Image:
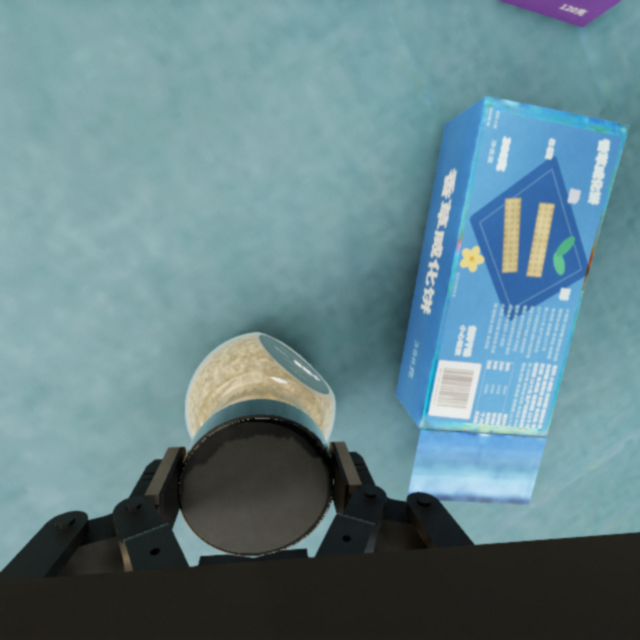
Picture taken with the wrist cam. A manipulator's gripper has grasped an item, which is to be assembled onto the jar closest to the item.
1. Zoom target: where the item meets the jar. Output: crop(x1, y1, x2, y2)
crop(90, 300, 360, 570)
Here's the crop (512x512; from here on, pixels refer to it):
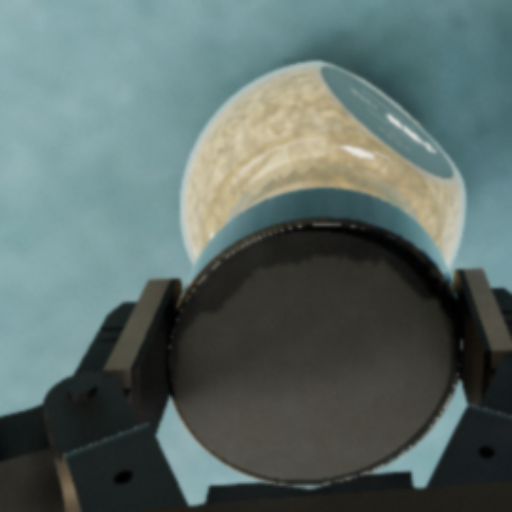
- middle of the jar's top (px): [321, 281]
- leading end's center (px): [321, 312]
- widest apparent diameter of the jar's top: 220 px
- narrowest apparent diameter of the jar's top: 196 px
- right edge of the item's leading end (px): [453, 313]
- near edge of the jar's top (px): [328, 179]
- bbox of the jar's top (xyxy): [211, 180, 428, 377]
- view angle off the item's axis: 31.2 degrees
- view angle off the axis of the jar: 29.8 degrees
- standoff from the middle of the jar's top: 25 mm
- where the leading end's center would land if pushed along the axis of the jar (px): [324, 262]
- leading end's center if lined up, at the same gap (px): [317, 334]
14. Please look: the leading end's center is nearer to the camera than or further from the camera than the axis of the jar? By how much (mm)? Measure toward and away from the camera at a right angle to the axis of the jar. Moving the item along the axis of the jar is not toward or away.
6 mm nearer
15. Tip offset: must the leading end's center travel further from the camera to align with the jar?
yes
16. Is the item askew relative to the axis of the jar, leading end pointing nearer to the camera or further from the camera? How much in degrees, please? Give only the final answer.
0.8 degrees further
